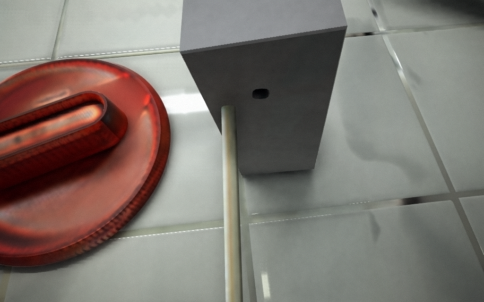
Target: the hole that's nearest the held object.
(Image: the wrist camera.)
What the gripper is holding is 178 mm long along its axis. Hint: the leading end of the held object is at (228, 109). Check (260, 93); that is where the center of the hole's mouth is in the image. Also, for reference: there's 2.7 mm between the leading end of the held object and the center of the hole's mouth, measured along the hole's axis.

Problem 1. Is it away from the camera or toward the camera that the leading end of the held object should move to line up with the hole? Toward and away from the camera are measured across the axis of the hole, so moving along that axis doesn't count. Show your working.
Leading end at (228, 109), hole at (260, 93)
Gap along the axis ≈ 2.7 mm
Pushed straight in, it lands at (228, 101)
Its miss has a component of 5.7 px away from the camera
Scale that way ≈ 2.0 px/mm
Offset = 5.7 / 2.0 = 2.8 mm
Final answer: toward

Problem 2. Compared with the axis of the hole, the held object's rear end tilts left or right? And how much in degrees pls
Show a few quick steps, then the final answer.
Leading end at (228, 109)
30 mm back along its center line: (231, 212)
If it were straight, that would be at (230, 210)
The difference has a component of 0.2 px right
At about 3.95 px/mm, that's 0.2 / 3.95 = 0.1 mm
Its rear end leans asin(0.1 / 30) = 0° that way
Final answer: 0°

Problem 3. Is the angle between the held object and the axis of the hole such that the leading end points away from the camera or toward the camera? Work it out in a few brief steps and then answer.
If it were straight, the held object would be seen about 57° from end-on
It's seen about 61° from end-on
Its rear end leans 61 - 57 = 4° away from the camera, so its leading end points toward the camera
Final answer: toward

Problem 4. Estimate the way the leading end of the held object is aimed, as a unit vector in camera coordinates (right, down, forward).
[-0.04, -0.94, 0.35]
